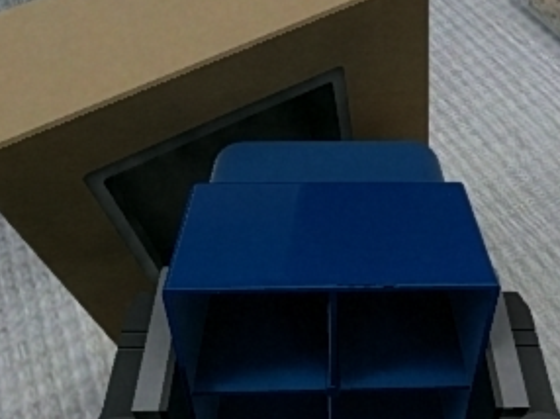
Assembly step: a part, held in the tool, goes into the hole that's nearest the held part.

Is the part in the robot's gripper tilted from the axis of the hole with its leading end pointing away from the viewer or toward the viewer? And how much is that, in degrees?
Away, 21°
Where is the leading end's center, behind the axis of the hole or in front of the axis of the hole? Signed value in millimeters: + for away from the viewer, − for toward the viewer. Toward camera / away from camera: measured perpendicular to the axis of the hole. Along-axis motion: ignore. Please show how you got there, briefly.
Leading end at (328, 233), hole at (250, 207)
Gap along the axis ≈ 19.2 mm
Pushed straight in, it lands at (299, 190)
Its miss has a component of 11.6 px away from the viewer
Scale that way ≈ 2.2 px/mm
Offset = 11.6 / 2.2 = 5.3 mm
=> 5.3
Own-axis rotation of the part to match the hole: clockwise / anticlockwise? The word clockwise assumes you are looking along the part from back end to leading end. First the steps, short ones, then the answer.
Across its leading end, its midline runs from (223, 234) to (431, 232)
Matched to the hole, that would run from (227, 250) to (431, 216)
So it's rolled about 11° clockwise
=> Anticlockwise
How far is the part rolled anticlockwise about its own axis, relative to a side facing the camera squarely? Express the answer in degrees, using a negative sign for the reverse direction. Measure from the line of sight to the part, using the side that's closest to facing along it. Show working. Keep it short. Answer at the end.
Across its leading end, its midline runs from (223, 234) to (431, 232)
Square to the camera, that would run from (223, 235) to (431, 231)
So it's rolled about 1° clockwise
=> -1
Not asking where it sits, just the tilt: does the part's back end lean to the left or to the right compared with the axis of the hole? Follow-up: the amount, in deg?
Left, 20°
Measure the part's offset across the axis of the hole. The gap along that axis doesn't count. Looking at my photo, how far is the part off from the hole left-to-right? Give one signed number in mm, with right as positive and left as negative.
+15.2 mm
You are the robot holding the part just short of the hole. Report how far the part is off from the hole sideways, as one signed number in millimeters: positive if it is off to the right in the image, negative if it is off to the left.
+15.2 mm
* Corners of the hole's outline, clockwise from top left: (101, 180), (332, 80), (354, 227), (183, 311)
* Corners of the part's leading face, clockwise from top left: (210, 140), (443, 140), (422, 307), (233, 310)
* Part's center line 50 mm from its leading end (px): (331, 365)
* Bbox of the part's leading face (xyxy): [210, 140, 443, 310]
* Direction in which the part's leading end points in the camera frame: [-0.05, -0.63, 0.78]
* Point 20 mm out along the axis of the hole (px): (278, 254)
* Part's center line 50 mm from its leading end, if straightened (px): (420, 370)
